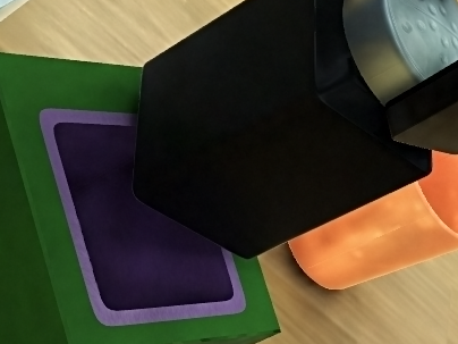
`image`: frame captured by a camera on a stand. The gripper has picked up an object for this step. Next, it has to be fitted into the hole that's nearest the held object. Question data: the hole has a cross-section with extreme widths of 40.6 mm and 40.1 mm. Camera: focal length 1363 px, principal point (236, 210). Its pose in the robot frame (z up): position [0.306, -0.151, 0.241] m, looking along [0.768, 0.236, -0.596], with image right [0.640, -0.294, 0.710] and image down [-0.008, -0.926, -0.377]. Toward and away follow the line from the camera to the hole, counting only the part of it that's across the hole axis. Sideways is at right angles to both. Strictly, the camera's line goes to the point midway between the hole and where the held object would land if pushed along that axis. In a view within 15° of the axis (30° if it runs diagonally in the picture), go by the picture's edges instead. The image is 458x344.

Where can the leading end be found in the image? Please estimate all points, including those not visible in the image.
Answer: (193, 163)
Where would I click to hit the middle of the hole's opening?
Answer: (146, 214)
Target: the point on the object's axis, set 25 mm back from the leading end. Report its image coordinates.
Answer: (278, 117)
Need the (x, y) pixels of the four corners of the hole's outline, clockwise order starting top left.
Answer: (49, 121), (183, 128), (237, 300), (104, 312)
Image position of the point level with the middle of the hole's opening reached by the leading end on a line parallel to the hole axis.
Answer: (177, 173)
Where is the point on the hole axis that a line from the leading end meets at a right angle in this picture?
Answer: (163, 204)
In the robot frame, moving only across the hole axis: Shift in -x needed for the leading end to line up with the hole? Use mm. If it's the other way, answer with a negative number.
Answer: 13.4
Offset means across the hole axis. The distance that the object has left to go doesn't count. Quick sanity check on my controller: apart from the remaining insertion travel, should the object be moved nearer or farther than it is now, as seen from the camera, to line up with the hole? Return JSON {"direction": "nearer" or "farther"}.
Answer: {"direction": "nearer"}
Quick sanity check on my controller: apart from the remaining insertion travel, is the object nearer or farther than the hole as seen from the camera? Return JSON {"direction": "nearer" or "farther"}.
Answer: {"direction": "farther"}
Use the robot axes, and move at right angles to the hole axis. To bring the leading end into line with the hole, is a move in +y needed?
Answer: No
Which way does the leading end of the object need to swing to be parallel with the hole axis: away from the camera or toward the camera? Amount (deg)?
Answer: Toward, 0.4°
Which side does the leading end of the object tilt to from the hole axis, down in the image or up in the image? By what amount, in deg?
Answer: Up, 0.9°
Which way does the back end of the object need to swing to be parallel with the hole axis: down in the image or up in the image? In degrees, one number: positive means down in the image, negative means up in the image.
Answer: -0.9
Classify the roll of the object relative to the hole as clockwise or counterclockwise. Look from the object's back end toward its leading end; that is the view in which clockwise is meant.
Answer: Clockwise
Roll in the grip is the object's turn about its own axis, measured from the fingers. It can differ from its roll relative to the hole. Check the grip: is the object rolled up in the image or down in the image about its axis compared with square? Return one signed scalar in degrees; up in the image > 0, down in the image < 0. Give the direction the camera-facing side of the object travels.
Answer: 16.6
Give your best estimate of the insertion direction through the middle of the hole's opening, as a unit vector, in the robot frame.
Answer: [0.00, 0.00, -1.00]
